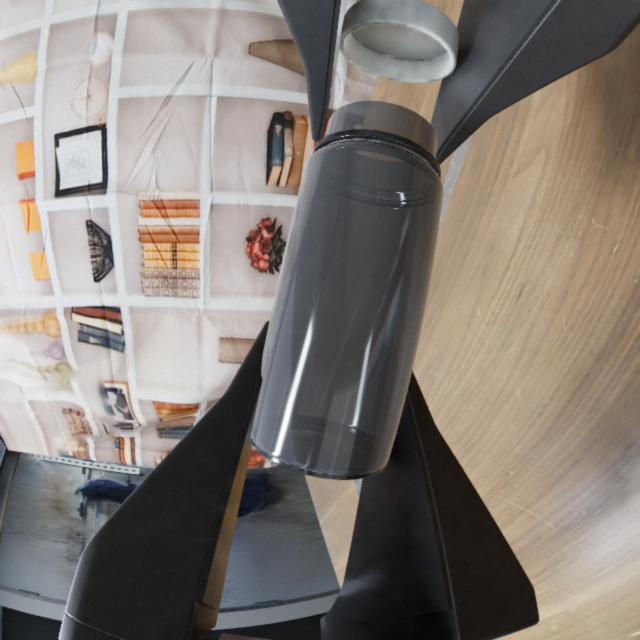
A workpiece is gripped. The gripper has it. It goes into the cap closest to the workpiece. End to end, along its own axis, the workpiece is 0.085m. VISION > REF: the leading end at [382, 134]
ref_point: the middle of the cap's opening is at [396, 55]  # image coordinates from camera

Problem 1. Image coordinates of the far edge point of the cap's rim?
[392, 78]
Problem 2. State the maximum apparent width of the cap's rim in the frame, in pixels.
108 px
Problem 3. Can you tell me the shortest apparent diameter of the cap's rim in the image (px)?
53 px
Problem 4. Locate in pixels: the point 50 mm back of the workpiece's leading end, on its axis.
[348, 312]
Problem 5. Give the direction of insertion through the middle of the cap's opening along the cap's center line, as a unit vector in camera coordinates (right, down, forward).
[0.19, -0.95, -0.25]
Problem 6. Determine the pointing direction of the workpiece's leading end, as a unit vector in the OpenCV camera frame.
[0.21, -0.98, -0.01]
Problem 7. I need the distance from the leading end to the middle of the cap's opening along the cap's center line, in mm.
28.5 mm
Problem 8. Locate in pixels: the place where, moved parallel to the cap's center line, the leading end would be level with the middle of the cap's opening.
[397, 53]
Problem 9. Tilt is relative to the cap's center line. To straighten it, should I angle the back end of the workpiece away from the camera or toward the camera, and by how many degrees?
Away from the camera, 14 degrees
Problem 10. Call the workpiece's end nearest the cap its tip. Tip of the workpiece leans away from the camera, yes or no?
Yes
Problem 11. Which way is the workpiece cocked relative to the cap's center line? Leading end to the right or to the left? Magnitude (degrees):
0°
